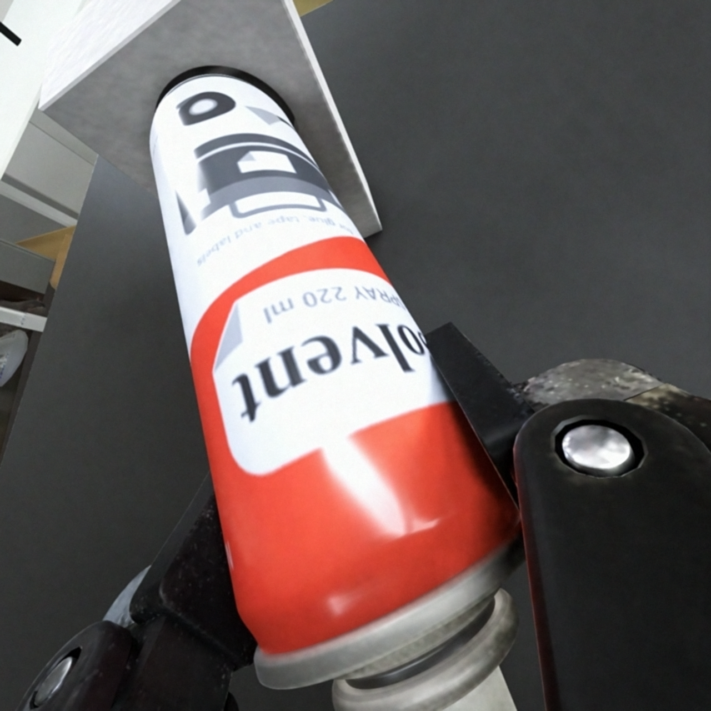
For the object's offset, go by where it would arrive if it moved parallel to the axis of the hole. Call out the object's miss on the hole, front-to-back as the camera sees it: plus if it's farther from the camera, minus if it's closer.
-2.0 mm
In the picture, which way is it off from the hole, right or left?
left
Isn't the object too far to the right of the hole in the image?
No
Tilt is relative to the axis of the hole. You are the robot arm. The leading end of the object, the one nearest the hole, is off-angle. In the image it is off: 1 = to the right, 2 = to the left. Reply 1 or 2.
2
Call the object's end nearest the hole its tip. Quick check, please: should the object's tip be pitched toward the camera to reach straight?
Yes
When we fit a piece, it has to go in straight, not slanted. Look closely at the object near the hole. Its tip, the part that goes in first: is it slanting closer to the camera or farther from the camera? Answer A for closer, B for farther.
B
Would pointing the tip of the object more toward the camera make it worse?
No
